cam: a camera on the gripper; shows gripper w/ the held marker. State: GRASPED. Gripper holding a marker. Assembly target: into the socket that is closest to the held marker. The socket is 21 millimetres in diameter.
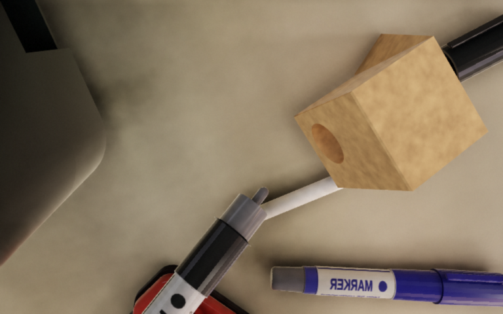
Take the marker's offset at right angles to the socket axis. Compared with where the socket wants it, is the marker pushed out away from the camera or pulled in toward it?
Pushed out
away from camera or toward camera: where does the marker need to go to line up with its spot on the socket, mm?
toward camera, 6.7 mm
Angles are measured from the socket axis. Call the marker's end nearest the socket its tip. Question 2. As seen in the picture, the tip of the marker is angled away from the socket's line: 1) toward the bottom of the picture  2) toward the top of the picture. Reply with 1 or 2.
2
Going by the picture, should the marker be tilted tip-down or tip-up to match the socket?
tip-down
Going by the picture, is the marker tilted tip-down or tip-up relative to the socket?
tip-up
